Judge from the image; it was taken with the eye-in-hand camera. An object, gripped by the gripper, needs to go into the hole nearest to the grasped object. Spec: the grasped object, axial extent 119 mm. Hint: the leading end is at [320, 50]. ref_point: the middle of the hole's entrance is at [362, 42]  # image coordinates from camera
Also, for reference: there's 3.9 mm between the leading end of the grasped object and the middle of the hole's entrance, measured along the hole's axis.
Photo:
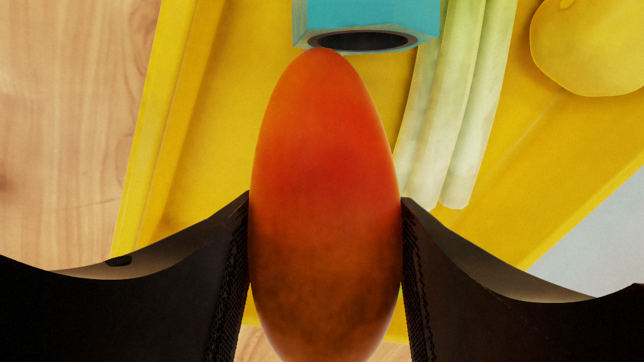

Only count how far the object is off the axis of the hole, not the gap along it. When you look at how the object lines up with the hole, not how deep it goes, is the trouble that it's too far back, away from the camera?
No

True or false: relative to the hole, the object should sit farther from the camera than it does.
True

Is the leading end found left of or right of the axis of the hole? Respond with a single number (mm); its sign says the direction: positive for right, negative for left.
-16.6

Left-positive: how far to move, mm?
-16.6 mm

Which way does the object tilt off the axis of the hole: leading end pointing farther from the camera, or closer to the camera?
farther

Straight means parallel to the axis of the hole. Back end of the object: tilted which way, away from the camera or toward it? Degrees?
Toward the camera, 18°

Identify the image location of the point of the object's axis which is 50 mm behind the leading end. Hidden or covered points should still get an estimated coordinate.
[322, 177]

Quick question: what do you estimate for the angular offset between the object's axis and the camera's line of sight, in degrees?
62°

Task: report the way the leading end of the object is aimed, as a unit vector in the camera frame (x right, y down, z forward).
[-0.02, -0.98, 0.18]

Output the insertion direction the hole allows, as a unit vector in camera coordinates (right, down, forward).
[-0.01, -0.99, -0.13]
